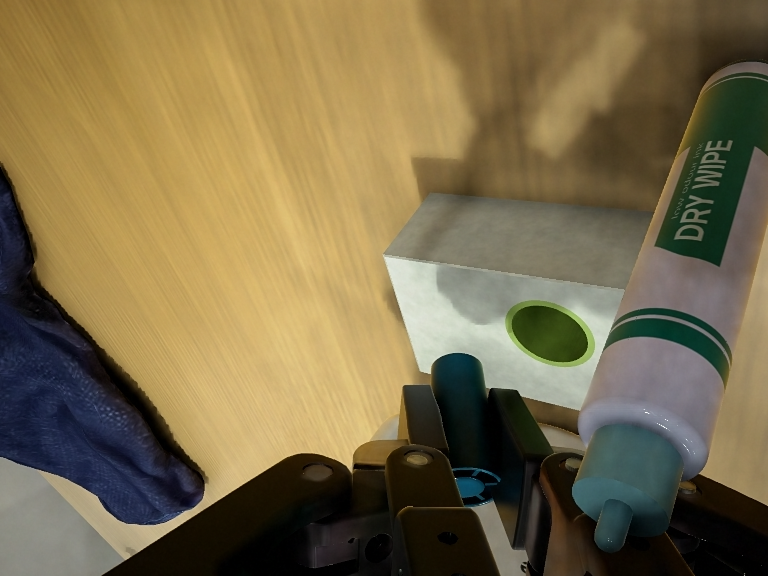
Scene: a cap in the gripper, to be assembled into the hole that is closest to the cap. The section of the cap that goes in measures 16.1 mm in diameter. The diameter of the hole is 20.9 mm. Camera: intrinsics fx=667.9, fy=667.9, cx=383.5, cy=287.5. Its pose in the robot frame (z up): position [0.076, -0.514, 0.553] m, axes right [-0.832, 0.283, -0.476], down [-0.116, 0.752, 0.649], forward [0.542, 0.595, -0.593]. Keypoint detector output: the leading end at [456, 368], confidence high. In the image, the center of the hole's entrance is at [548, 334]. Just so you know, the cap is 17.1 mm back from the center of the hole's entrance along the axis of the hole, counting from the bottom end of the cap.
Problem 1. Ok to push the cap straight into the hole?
Not yet. Swing the cap's tail end 26° left and 8° away from the camera, pivoting on its leading end. Move the cap 17.2 mm right and 9.6 mm toward the camera. Then slide it straight in.

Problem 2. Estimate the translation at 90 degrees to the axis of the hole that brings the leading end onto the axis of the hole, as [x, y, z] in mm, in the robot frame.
[-19.7, -0.4, 0.0]

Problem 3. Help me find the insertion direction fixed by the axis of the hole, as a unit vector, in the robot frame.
[0.00, 0.00, -1.00]

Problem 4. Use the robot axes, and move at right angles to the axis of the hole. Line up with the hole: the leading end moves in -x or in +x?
-x

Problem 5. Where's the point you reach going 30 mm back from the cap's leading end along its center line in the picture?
[463, 468]

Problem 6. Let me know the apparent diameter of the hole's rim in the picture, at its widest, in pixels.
80 px

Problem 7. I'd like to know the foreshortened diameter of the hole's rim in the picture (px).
50 px

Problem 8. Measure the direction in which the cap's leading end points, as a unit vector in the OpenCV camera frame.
[0.03, -0.70, 0.72]

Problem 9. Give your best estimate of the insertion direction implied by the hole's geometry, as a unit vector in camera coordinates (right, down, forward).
[0.48, -0.65, 0.59]

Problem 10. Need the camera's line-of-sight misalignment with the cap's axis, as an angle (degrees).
51°

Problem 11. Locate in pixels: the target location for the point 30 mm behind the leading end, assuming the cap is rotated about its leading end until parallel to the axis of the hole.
[405, 458]
